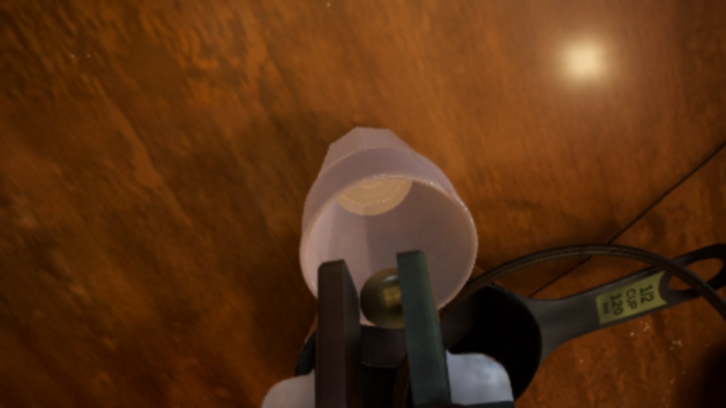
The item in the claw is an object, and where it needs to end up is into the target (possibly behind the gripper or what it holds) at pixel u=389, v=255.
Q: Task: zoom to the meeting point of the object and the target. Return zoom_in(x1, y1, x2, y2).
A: zoom_in(250, 80, 540, 370)
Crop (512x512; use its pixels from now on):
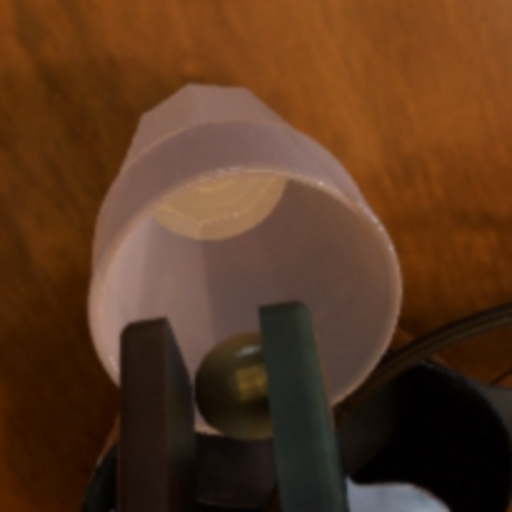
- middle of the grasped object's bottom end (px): (249, 372)
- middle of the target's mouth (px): (247, 310)
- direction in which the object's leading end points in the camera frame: [-0.12, -0.48, 0.87]
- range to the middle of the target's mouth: 17.2 cm
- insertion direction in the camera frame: [-0.09, -0.44, 0.89]

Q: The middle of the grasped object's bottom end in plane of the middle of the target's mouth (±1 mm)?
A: no
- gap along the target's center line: 17.0 mm
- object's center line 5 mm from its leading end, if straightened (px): (253, 392)
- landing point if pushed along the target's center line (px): (234, 311)

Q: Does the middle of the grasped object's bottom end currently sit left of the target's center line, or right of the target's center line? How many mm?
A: left, 2.0 mm
